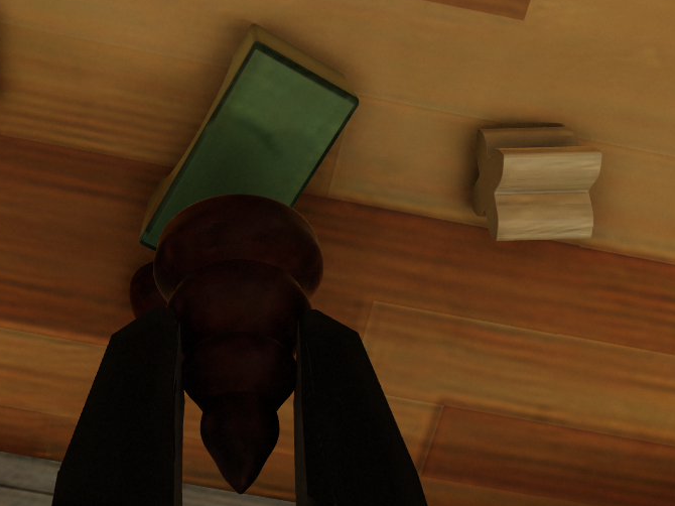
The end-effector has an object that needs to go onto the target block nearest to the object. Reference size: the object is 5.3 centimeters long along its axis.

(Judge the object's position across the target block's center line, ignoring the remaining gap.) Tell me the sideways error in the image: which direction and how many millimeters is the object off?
Left, 2.2 mm
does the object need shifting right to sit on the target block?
yes
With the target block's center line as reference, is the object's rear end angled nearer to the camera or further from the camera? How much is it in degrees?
24° further
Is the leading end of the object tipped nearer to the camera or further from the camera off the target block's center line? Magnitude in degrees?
24° nearer
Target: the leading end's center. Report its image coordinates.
[238, 240]
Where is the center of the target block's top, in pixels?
[246, 175]
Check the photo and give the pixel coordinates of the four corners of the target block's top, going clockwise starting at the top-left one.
[255, 40], [363, 101], [237, 296], [136, 244]
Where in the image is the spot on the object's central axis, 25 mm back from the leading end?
[239, 344]
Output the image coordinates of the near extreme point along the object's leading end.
[236, 188]
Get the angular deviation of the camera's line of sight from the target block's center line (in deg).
20
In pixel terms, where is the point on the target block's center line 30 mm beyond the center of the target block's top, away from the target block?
[248, 224]
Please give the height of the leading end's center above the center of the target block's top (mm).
38.8
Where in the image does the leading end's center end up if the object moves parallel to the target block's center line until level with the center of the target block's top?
[237, 174]
